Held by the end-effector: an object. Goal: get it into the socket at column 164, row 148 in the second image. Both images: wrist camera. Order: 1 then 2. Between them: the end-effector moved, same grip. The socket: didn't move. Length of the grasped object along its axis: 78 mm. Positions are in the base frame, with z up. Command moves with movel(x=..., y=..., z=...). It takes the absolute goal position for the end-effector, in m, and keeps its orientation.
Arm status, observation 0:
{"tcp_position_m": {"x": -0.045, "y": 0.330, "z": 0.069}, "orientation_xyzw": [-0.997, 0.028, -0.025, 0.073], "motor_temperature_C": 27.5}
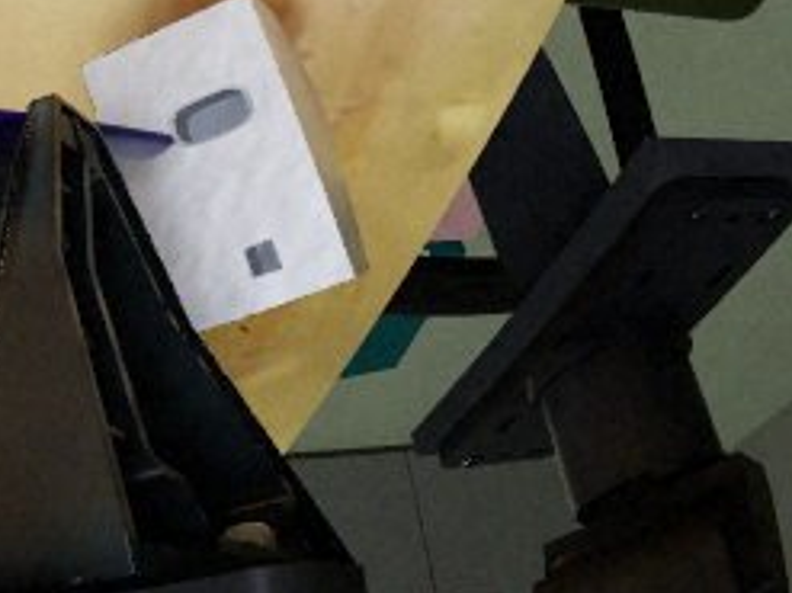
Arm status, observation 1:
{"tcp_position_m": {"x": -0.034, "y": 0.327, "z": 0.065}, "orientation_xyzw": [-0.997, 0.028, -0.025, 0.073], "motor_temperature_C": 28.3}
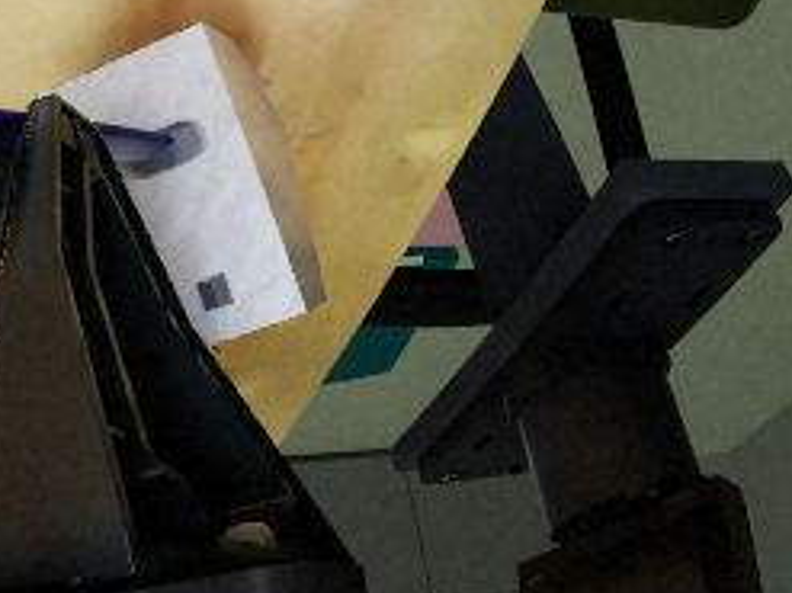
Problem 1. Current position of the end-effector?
{"x": -0.034, "y": 0.327, "z": 0.065}
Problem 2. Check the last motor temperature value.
28.3 C
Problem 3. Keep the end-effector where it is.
movel(x=-0.034, y=0.327, z=0.065)
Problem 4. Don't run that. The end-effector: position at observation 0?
{"x": -0.045, "y": 0.330, "z": 0.069}
